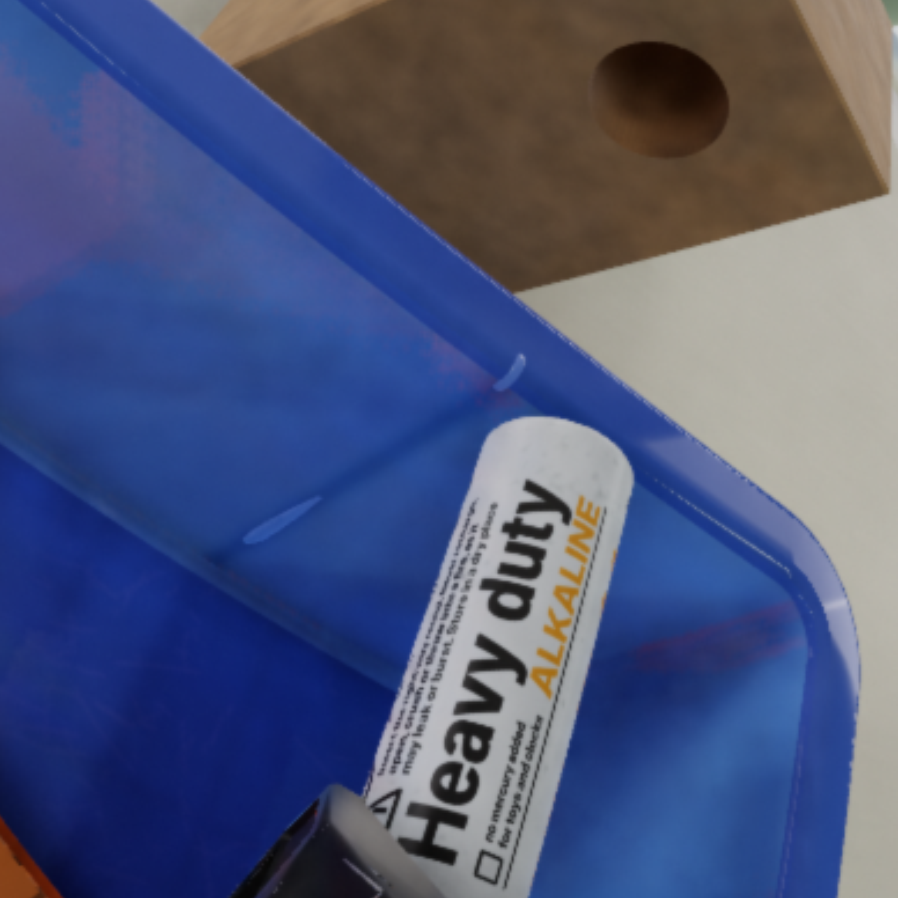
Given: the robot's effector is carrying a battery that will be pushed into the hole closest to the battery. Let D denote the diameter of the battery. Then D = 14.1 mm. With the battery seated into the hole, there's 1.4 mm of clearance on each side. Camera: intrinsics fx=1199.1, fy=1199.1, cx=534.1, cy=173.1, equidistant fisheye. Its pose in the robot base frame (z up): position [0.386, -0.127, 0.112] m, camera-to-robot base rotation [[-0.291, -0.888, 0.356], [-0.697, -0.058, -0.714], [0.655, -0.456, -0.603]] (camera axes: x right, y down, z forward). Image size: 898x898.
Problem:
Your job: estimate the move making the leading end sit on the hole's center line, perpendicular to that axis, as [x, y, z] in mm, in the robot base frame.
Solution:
[2.0, 2.2, 3.6]

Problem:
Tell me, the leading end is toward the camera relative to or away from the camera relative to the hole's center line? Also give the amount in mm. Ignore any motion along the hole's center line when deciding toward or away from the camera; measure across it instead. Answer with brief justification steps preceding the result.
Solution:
Leading end at (559, 460), hole at (657, 102)
Gap along the axis ≈ 49.5 mm
Pushed straight in, it lands at (653, 132)
Its miss has a component of 30.9 px away from the camera
Scale that way ≈ 6.61 px/mm
Offset = 30.9 / 6.61 = 4.7 mm
Answer: Away, 4.7 mm

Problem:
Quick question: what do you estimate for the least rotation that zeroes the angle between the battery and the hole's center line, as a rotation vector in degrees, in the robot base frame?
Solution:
[0, 0, 0]

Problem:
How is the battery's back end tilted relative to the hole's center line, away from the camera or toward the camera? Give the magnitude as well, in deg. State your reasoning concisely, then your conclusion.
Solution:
If it were straight, the battery would be seen about 55° from end-on
It's seen about 55° from end-on
Its back end leans 55 - 55 = 0°
Answer: 0 degrees
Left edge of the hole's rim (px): (588, 82)
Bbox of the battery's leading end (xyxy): [485, 411, 635, 505]
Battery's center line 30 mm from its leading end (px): (471, 757)
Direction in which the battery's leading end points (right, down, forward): [0.24, -0.63, 0.74]
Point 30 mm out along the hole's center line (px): (607, 278)
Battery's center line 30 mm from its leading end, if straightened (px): (469, 756)
